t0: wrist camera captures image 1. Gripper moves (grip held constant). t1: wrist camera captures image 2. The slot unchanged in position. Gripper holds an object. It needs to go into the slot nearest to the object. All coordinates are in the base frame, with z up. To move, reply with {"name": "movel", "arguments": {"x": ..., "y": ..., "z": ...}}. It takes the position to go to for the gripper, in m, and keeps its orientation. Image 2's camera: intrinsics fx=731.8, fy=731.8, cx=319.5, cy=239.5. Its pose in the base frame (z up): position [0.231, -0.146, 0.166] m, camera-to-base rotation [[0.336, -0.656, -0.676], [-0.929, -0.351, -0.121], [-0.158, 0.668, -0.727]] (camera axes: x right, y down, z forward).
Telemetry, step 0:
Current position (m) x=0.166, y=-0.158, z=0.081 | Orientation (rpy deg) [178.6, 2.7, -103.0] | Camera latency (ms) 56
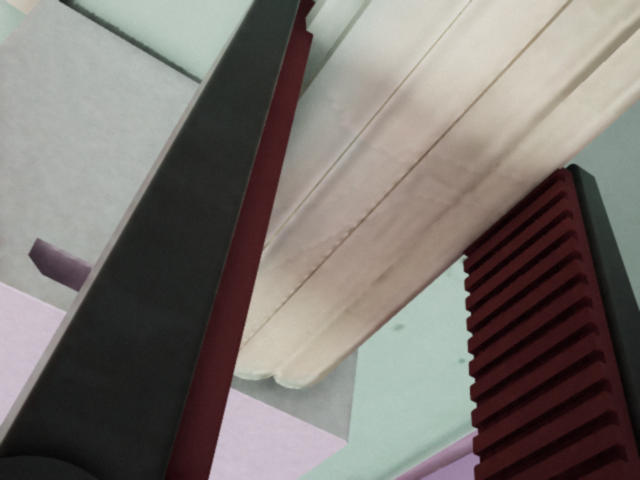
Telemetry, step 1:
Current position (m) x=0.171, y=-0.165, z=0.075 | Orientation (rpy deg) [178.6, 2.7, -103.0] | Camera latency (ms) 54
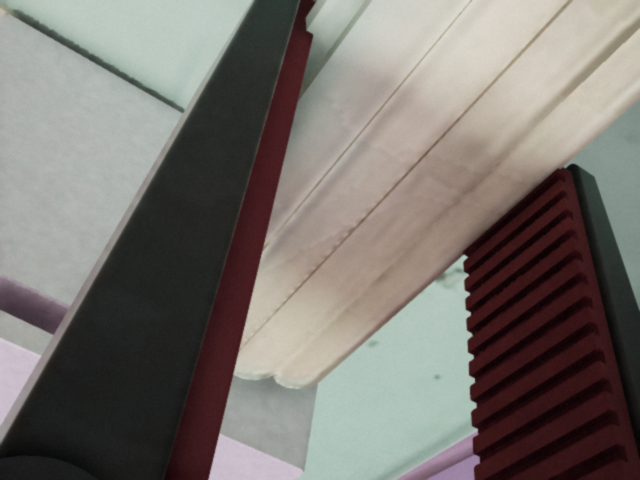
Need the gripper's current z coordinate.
0.075 m

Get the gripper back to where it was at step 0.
{"name": "movel", "arguments": {"x": 0.166, "y": -0.158, "z": 0.081}}
